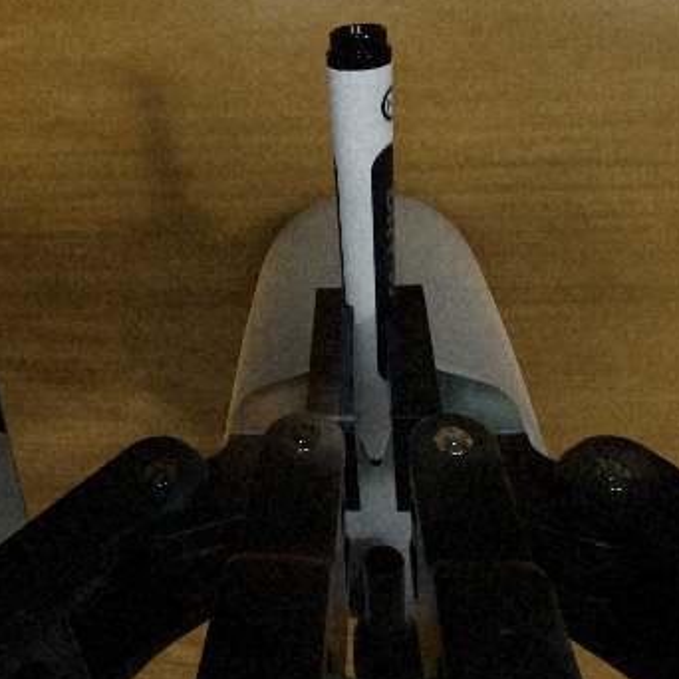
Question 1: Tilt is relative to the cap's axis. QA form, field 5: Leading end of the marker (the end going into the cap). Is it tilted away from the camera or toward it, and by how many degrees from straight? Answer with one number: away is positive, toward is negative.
7°
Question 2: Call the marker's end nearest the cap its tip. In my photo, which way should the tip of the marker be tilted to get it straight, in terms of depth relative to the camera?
Toward the camera
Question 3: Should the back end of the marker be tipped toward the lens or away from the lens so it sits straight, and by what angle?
Away from the lens, 7°
